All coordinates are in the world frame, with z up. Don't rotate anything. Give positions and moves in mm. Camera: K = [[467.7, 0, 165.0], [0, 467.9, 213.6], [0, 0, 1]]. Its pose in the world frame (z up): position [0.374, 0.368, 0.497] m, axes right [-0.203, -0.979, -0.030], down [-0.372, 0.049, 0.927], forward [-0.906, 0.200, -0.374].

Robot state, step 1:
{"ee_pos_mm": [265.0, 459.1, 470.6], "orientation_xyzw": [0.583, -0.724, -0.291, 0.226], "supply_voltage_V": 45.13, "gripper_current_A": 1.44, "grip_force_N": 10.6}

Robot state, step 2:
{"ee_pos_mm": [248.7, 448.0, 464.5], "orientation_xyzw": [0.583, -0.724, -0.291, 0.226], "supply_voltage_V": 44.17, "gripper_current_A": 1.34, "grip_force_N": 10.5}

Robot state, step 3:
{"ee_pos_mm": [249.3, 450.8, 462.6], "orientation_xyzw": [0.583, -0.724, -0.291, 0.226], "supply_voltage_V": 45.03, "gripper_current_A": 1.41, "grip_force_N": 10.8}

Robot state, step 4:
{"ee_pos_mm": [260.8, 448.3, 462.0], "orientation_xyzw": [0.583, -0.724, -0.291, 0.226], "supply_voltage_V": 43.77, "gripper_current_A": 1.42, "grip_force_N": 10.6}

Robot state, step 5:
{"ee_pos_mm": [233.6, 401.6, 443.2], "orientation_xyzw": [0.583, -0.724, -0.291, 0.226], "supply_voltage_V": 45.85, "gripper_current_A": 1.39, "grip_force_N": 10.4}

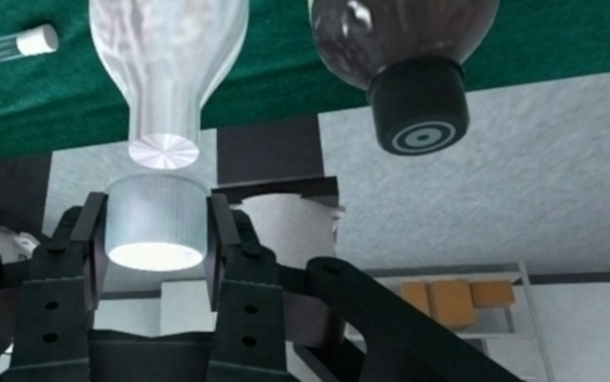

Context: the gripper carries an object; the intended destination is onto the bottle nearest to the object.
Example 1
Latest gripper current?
1.39 A

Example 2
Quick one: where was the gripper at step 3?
[249.3, 450.8, 462.6]

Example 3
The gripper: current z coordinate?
443.2 mm

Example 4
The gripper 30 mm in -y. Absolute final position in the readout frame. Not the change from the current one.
[233.6, 371.6, 443.2]

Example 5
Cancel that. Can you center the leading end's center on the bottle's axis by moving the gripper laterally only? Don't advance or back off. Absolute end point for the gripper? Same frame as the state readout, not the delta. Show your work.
Now at [233.6, 401.6, 443.2]
Move by [-13.0, 1.4, 0.0]
x: 233.6 - 13.0 = 220.6
y: 401.6 + 1.4 = 403.0
z: 443.2 + 0.0 = 443.2
Final answer: [220.6, 403.0, 443.2]
